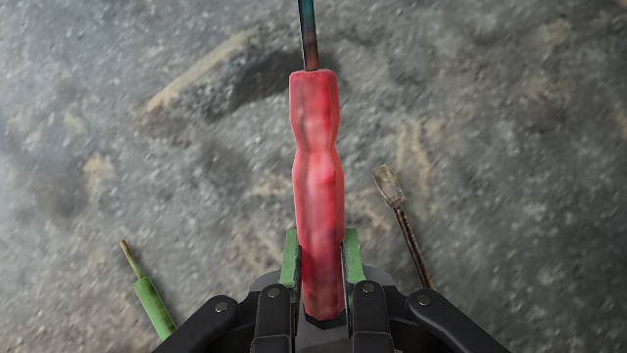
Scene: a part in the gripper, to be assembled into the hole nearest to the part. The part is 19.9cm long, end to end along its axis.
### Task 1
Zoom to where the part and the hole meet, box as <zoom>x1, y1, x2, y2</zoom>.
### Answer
<zoom>220, 163, 410, 353</zoom>
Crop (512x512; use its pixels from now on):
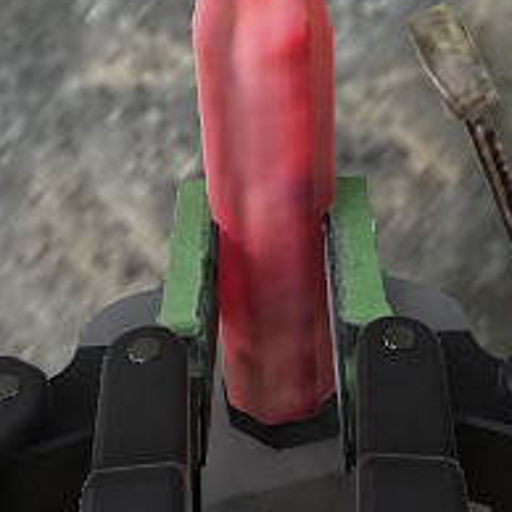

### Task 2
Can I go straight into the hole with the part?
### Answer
No. Swing the part's tail end 4° left, pivoting on its leading end. Move the part 2 mm right. Then slide it straight in.
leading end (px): [280, 384]
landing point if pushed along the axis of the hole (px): [281, 390]
